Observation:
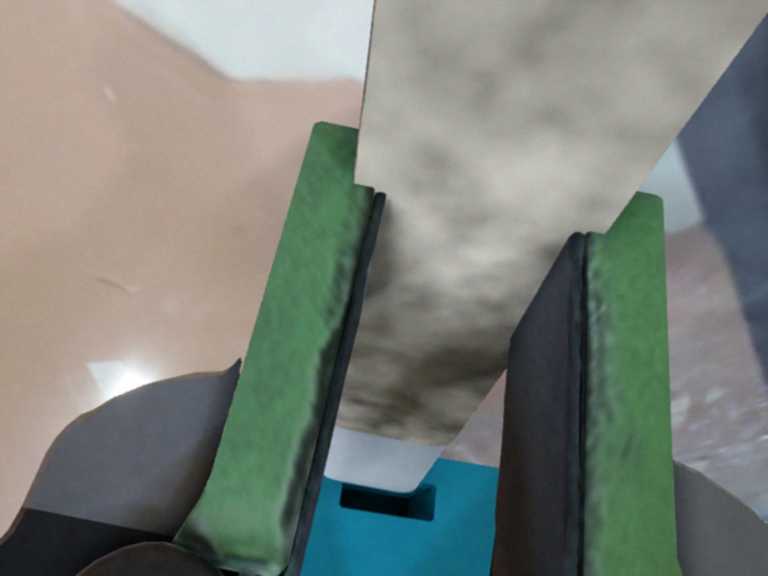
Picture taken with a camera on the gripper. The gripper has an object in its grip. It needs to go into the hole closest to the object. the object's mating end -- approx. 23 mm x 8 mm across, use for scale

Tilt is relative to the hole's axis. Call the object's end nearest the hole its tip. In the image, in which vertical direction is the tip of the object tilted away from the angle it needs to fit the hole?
Down

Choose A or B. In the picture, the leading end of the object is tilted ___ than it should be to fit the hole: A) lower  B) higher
A

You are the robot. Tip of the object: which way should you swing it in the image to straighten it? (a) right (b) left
b

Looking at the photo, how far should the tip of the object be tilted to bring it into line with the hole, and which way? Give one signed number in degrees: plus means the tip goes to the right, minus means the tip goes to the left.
-2.8°

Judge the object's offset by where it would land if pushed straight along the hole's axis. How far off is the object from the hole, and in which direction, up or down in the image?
6 mm up

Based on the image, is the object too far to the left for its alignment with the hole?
Yes

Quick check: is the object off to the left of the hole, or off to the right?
It's off to the left.

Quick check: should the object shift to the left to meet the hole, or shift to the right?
It should shift to the right.

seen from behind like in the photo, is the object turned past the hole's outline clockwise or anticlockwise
clockwise

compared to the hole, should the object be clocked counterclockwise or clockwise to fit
counterclockwise
